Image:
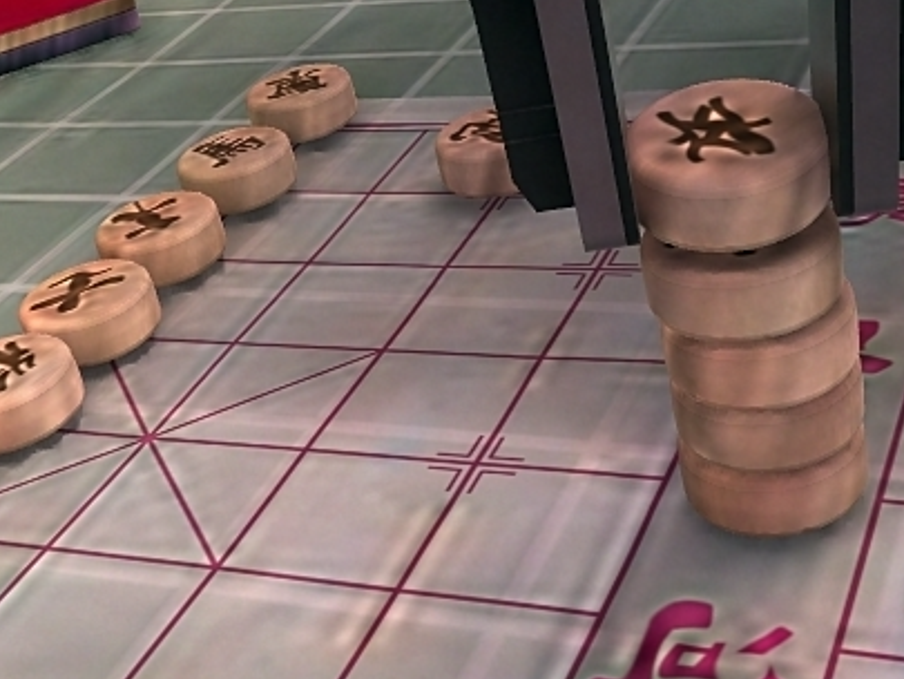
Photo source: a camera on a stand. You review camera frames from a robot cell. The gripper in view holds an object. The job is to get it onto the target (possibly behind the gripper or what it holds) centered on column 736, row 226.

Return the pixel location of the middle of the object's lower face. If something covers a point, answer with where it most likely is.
[730, 196]
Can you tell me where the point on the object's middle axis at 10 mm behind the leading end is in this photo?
[723, 128]
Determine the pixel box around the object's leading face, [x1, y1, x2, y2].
[631, 141, 834, 257]
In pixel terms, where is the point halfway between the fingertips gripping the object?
[726, 141]
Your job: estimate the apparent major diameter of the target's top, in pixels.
200 px
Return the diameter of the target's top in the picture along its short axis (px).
93 px
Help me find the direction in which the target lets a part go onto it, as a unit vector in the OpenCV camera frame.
[0.20, 0.85, 0.49]
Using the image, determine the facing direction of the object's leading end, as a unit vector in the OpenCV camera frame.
[0.18, 0.77, 0.61]
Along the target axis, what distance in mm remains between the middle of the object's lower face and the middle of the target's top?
4 mm
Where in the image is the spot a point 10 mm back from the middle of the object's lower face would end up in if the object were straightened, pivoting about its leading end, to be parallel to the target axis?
[721, 123]
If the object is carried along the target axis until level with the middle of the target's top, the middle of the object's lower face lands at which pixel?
[734, 227]
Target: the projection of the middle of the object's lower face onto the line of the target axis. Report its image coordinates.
[733, 195]
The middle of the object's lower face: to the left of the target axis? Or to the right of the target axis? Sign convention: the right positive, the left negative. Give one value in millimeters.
0
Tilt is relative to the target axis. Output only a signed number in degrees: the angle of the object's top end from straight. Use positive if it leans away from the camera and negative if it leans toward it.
-8
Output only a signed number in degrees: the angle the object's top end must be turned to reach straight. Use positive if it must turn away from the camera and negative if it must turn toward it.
8
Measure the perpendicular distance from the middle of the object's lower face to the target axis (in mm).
0 mm
